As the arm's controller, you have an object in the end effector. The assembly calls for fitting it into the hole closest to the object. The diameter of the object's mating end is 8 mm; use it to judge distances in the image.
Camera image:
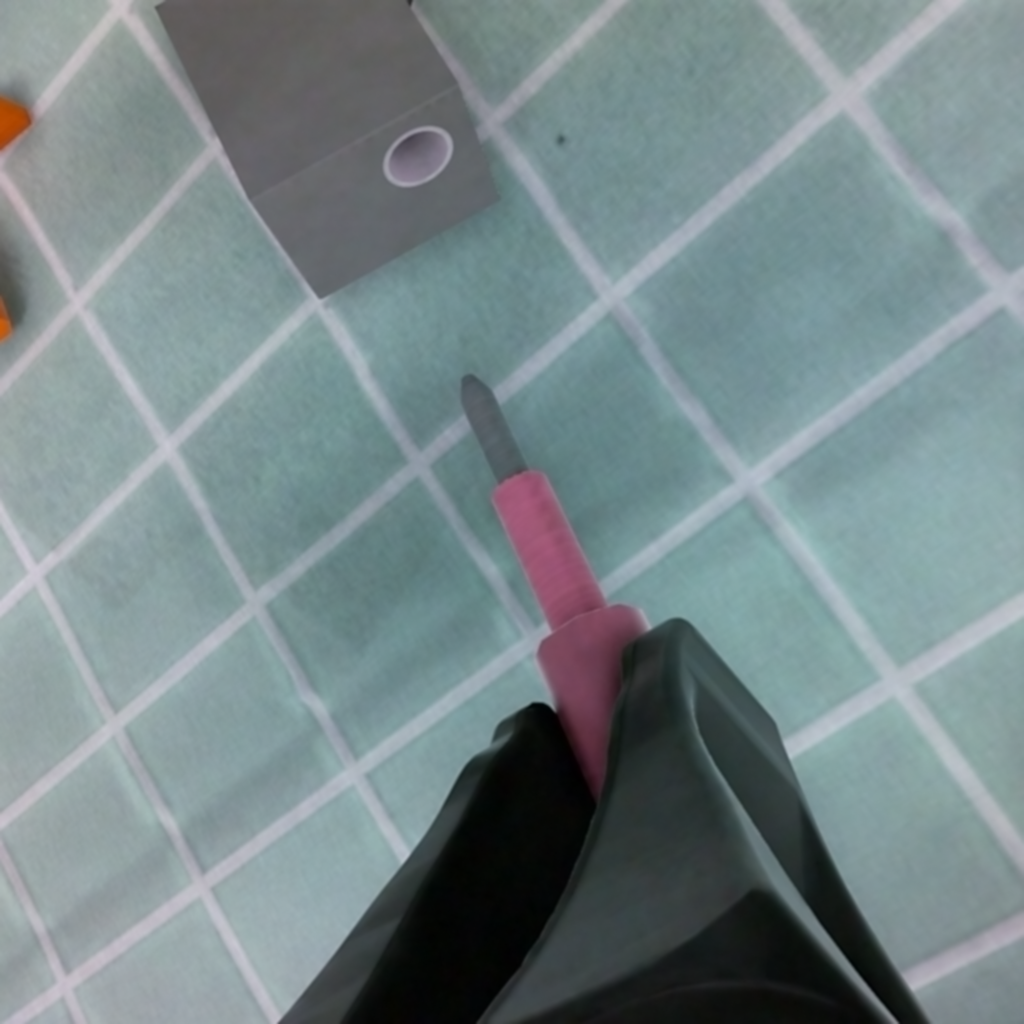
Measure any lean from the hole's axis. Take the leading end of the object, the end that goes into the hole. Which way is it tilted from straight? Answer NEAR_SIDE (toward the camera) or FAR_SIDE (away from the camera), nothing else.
FAR_SIDE

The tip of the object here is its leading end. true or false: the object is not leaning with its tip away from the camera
false

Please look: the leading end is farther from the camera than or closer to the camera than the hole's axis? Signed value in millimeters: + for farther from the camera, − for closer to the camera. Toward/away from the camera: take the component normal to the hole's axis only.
5

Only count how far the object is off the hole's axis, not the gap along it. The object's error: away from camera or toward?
Away from the camera.

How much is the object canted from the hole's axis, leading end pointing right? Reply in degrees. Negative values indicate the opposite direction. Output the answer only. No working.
3

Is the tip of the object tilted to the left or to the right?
The tip is tilted to the right.

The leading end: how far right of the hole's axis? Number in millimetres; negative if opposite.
-10

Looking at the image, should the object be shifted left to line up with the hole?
No

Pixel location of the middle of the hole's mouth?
(418, 157)

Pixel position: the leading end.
(467, 377)

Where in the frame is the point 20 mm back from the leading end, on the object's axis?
(520, 491)

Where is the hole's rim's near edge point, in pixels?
(407, 136)

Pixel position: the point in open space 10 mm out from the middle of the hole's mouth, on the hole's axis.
(445, 203)

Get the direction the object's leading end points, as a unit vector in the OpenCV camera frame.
[-0.38, -0.82, 0.43]

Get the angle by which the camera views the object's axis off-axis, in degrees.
57

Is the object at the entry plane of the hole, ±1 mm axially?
No

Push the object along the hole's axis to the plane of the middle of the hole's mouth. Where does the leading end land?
(374, 208)

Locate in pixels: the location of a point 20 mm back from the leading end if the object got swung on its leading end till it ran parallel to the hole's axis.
(528, 489)
